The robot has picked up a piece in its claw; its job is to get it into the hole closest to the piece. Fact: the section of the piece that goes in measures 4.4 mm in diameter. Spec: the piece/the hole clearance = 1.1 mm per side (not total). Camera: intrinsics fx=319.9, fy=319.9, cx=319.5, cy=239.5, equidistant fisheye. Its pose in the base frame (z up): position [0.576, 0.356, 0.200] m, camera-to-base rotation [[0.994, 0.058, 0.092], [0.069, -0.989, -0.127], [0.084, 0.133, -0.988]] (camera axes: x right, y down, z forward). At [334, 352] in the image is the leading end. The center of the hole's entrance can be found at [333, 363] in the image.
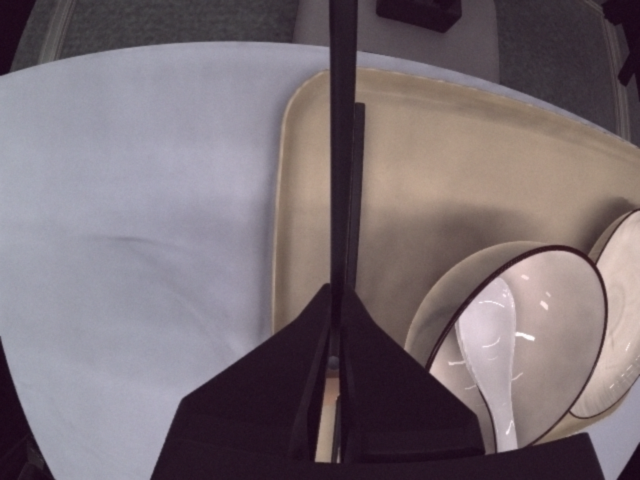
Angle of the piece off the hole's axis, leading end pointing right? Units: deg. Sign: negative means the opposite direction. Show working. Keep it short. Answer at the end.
Leading end at [334, 352]
50 mm back along its center line: [337, 274]
If it were straight, that would be at [357, 274]
The difference has a component of 18.9 px left
At about 3.29 px/mm, that's 18.9 / 3.29 = 5.7 mm
Its rear end leans asin(5.7 / 50) = 7° that way, so its leading end points right
Answer: 7

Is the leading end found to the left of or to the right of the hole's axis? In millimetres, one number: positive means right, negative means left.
-0.9

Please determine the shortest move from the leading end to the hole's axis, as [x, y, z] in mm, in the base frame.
[0.0, -1.7, 2.4]

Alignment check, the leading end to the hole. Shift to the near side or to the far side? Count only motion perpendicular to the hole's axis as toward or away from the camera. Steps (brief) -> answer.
Leading end at [334, 352], hole at [333, 363]
Gap along the axis ≈ 3.9 mm
Pushed straight in, it lands at [333, 357]
Its miss has a component of 5.6 px to the far side
Scale that way ≈ 2.01 px/mm
Offset = 5.6 / 2.01 = 2.8 mm
Answer: Near side

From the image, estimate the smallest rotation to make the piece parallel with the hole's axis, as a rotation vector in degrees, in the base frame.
[0, 4, -6]

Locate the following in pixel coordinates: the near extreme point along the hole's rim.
[331, 369]

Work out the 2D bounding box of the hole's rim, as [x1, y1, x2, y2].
[326, 356, 341, 369]

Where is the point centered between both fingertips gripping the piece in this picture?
[337, 296]

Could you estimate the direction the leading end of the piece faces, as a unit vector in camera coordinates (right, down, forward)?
[0.02, 0.75, 0.66]

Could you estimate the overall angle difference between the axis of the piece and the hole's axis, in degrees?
7 degrees

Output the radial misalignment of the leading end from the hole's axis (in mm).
2.9 mm
